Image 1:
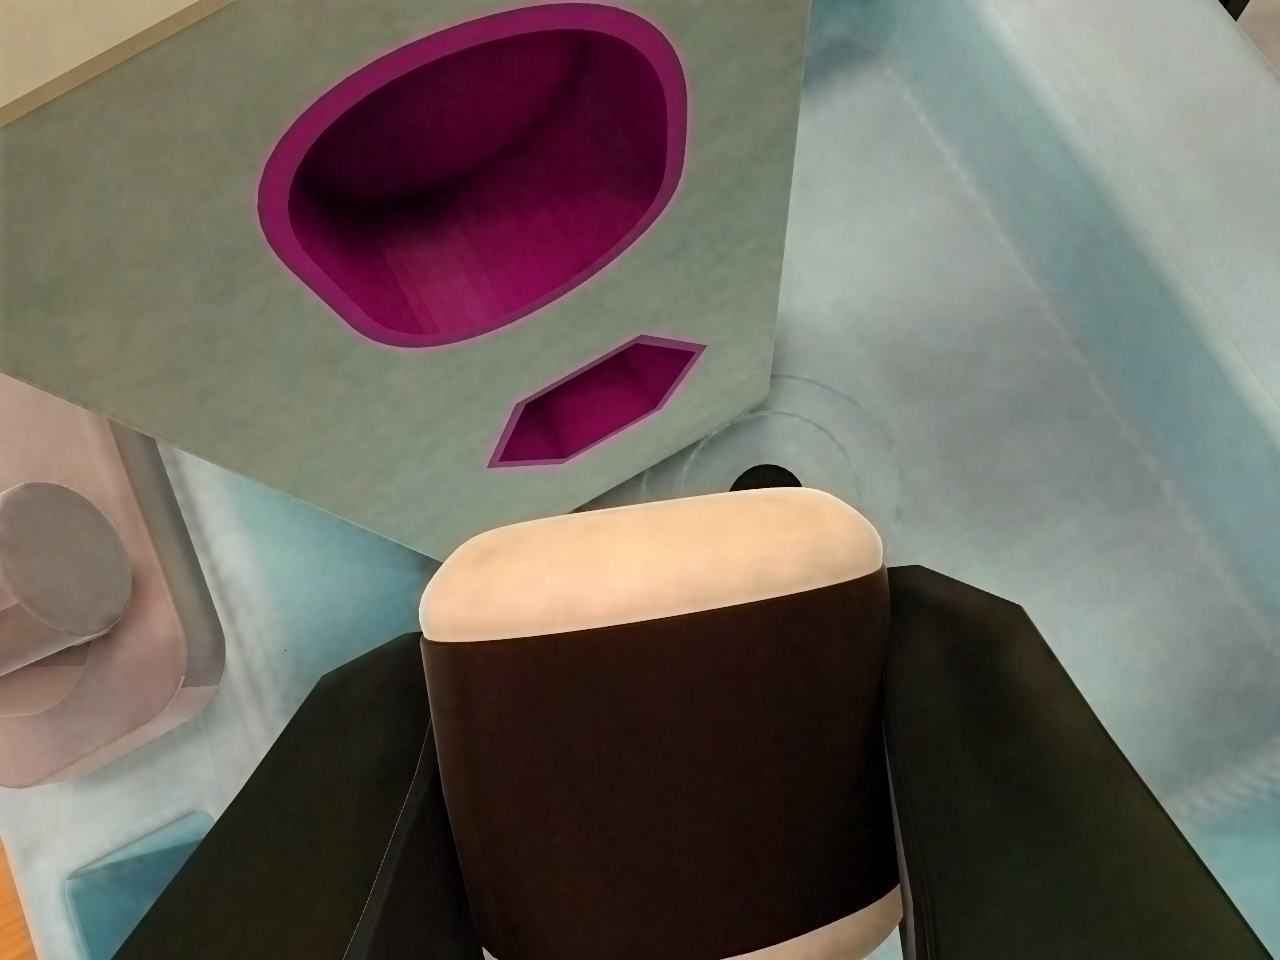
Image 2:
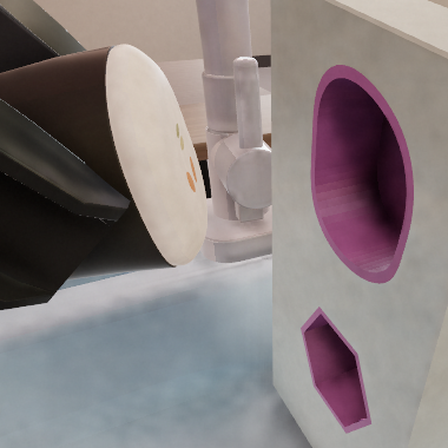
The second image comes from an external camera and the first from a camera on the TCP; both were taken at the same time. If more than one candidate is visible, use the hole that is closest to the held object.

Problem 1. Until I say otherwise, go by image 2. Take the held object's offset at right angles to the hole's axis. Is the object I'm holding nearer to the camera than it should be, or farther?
It's nearer than it should be.

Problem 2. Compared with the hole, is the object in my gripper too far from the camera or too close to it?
It's too close to the camera.

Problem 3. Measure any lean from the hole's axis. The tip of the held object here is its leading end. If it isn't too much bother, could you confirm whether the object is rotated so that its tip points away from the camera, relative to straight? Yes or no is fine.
No

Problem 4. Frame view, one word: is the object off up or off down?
up

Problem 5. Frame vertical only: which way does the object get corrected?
Toward the bottom

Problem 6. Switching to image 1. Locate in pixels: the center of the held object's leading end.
[638, 503]

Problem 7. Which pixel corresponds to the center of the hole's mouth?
[497, 203]

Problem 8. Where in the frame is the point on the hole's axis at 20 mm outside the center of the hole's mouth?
[587, 362]

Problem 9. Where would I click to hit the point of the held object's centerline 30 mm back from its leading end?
[692, 883]

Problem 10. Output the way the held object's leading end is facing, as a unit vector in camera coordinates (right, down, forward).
[-0.14, -0.99, 0.04]

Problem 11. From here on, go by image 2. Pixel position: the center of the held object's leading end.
[187, 156]

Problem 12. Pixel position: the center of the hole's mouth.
[353, 179]

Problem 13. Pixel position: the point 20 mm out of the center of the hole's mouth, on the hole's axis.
[275, 196]

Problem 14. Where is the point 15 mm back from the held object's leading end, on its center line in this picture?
[107, 170]

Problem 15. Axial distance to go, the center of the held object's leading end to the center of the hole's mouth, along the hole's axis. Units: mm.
37.3 mm

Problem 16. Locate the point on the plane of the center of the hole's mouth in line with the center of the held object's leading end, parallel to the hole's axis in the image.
[352, 129]

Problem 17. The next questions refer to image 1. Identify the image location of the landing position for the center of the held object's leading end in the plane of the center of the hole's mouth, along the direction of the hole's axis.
[440, 149]
